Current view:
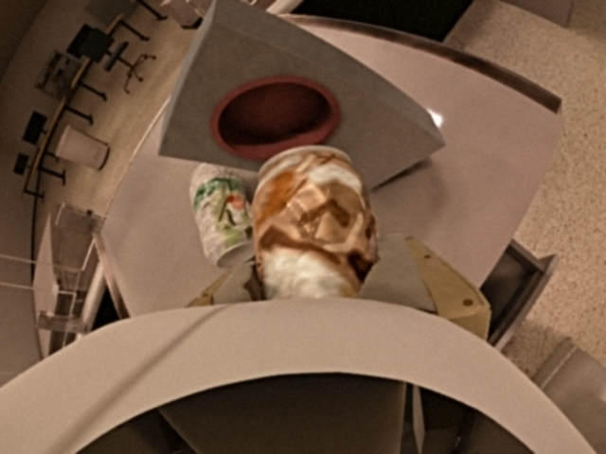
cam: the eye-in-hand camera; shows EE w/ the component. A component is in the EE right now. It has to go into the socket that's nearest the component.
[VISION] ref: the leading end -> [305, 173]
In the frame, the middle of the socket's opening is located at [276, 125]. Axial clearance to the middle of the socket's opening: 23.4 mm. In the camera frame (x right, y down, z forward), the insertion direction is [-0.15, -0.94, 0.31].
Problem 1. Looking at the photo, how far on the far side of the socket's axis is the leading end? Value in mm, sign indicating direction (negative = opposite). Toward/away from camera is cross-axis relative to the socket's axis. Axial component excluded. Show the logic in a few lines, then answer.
Leading end at [305, 173], socket at [276, 125]
Gap along the axis ≈ 23.4 mm
Pushed straight in, it lands at [299, 141]
Its miss has a component of 19.5 px away from the camera
Scale that way ≈ 1.03 px/mm
Offset = 19.5 / 1.03 = 18.9 mm
Final answer: 18.9
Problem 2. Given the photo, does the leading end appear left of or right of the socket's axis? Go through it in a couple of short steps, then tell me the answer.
Leading end at [305, 173], socket at [276, 125]
Gap along the axis ≈ 23.4 mm
Pushed straight in, it lands at [299, 141]
Its miss has a component of 20.1 px right
Scale that way ≈ 1.71 px/mm
Offset = 20.1 / 1.71 = 11.8 mm
Final answer: Right
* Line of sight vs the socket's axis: 50°
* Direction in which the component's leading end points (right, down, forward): [-0.15, -0.93, 0.33]
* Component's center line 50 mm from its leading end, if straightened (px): [320, 258]
